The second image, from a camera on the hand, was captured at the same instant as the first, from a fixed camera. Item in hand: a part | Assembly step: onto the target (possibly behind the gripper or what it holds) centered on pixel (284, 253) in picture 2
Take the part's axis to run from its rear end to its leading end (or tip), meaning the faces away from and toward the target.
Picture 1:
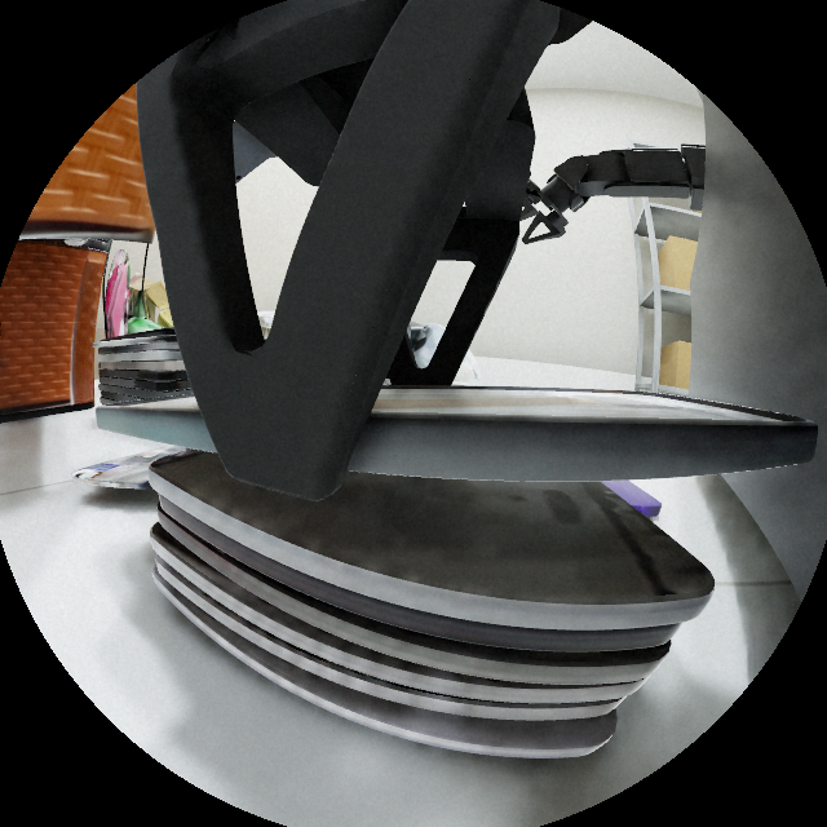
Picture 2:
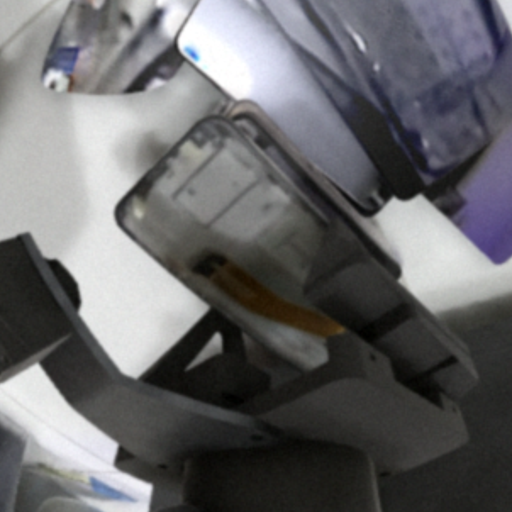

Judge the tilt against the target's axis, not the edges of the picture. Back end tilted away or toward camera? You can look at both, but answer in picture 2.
toward
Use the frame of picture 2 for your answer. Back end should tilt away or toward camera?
away
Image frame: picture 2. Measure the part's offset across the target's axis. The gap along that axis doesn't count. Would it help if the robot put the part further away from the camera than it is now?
No
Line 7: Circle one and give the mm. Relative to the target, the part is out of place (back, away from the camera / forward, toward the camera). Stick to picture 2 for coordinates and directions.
Back, away from the camera, 4.2 mm
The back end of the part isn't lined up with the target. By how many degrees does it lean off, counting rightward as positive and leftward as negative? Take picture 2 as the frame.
-3.6°
